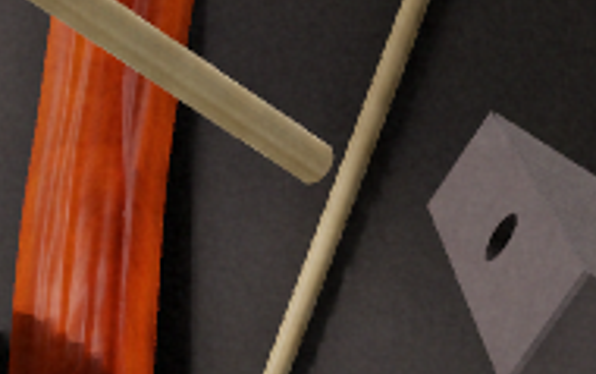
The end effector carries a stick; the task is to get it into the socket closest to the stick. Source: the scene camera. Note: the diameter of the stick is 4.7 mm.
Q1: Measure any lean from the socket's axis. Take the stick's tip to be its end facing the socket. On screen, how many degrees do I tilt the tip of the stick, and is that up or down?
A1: 3°, up
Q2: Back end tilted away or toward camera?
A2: toward
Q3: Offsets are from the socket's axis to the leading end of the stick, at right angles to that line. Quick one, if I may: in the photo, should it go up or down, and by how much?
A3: Up, 4 mm
